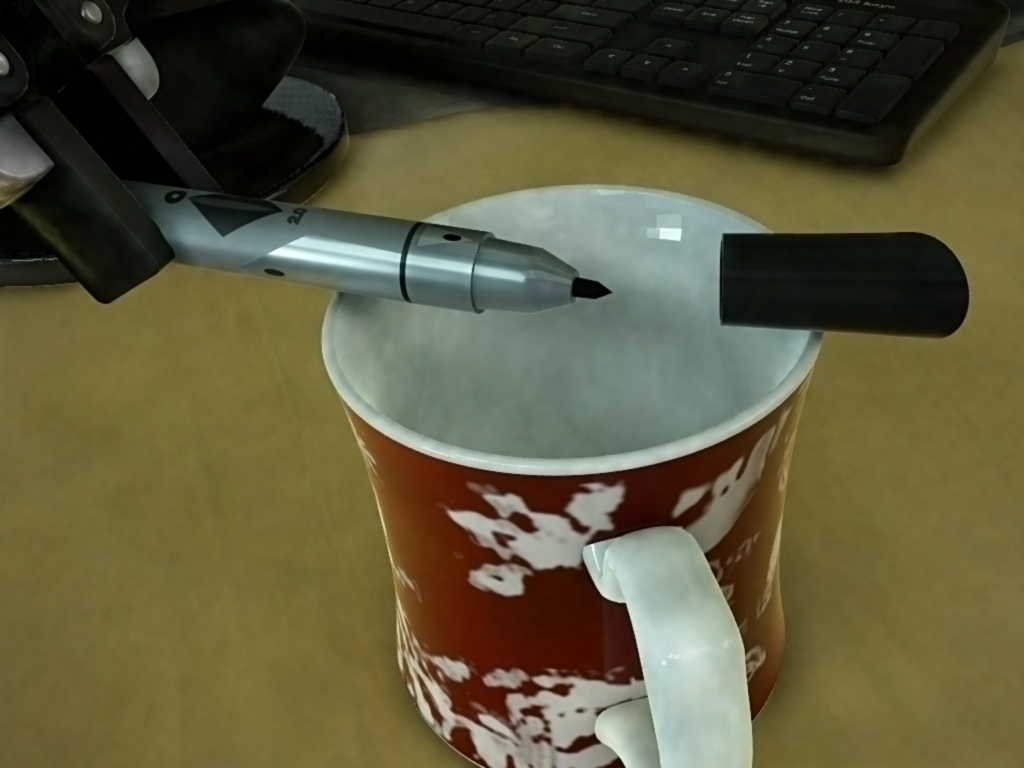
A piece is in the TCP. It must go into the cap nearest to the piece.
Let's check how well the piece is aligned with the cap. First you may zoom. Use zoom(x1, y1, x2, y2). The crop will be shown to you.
zoom(480, 100, 820, 440)
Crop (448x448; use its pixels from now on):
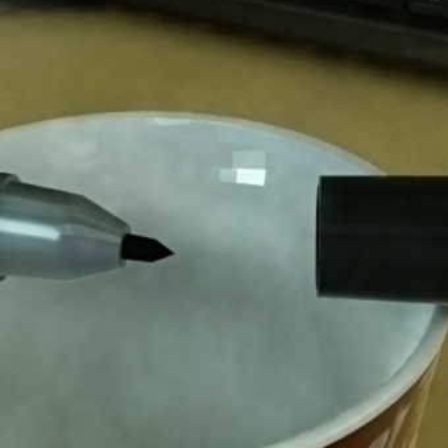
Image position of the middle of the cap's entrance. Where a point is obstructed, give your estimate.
(318,237)
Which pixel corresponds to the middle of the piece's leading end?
(175,254)
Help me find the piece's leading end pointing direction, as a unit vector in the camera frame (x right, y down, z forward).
[0.95, 0.17, -0.27]
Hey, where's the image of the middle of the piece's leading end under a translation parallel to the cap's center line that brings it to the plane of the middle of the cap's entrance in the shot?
(317,254)
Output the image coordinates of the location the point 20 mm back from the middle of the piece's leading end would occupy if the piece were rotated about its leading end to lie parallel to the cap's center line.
(28,253)
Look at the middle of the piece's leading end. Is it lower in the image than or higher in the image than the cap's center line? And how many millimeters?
lower, 2.2 mm
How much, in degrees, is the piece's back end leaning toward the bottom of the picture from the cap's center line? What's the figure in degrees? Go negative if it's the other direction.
-8
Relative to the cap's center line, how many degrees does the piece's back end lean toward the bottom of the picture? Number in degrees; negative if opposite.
-8
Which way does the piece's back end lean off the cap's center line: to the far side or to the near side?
far side
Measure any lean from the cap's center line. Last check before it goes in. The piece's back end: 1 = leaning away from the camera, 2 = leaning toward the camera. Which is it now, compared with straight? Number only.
1
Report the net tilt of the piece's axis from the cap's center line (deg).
10°
